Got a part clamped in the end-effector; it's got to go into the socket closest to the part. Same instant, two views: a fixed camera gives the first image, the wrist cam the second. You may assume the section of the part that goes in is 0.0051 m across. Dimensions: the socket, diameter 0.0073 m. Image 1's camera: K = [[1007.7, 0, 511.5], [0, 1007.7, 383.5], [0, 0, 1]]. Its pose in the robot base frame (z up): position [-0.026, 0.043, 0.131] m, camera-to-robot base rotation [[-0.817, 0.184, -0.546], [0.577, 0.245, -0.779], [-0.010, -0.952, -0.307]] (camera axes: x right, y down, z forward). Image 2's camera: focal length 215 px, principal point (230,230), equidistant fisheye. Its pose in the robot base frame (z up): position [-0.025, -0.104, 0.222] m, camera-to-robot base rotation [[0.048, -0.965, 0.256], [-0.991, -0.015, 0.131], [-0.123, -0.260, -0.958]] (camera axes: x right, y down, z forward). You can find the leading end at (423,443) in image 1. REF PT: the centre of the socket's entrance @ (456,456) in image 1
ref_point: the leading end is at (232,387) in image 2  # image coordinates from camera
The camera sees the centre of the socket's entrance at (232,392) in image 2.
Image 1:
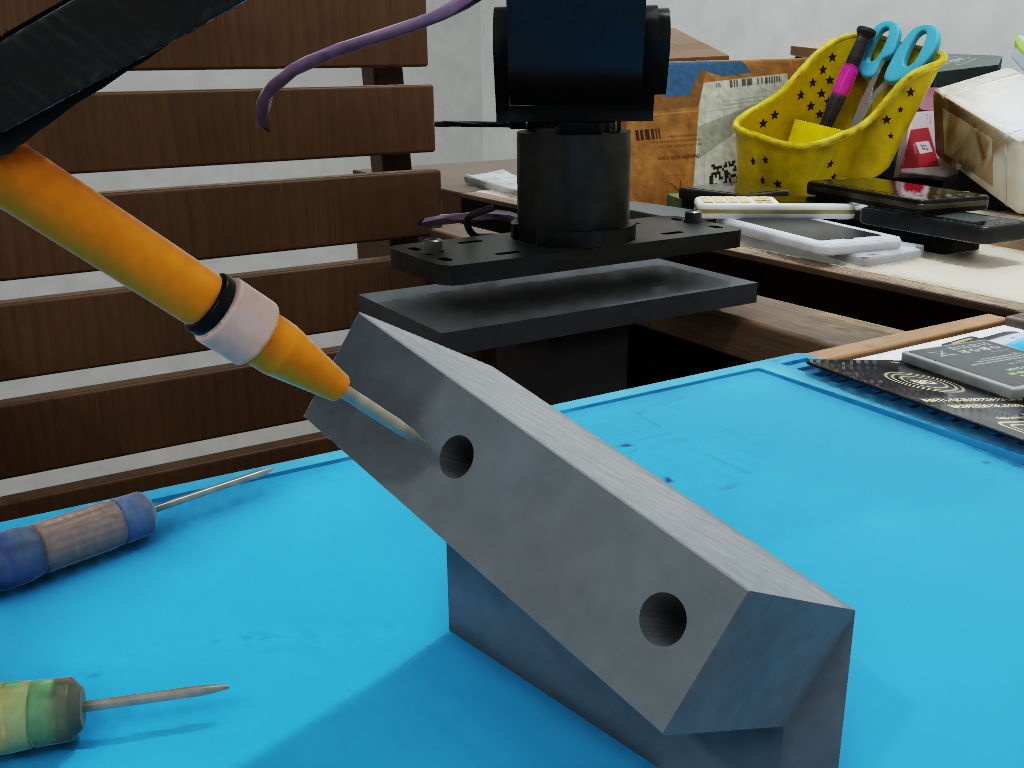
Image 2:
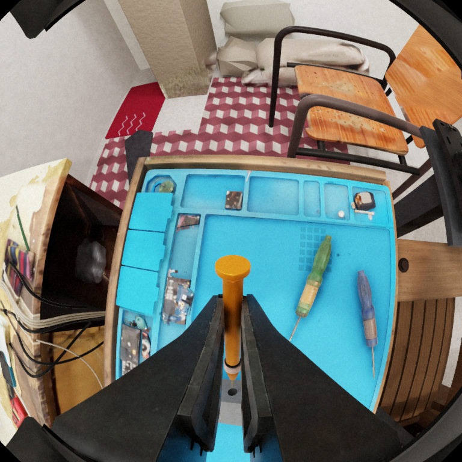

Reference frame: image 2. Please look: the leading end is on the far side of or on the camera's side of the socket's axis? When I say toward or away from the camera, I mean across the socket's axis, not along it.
Camera's side
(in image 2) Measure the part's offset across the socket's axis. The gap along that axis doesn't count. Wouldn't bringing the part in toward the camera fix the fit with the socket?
No
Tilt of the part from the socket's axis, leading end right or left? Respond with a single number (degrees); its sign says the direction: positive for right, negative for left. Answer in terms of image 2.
-7.6
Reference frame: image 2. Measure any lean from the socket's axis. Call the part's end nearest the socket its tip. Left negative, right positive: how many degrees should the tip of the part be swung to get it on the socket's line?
7.6°
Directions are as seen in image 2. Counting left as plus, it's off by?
-1 mm
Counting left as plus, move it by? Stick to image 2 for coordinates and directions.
1 mm
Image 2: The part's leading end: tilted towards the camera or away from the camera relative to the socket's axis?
Away
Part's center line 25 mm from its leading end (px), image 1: (305,365)
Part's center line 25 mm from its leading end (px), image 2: (232,373)
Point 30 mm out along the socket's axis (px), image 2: (222,367)
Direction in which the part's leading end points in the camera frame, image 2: [0.00, 0.90, 0.43]
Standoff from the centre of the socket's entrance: 7 mm
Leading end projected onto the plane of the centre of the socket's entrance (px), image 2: (234,392)
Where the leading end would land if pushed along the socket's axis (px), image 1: (450,450)
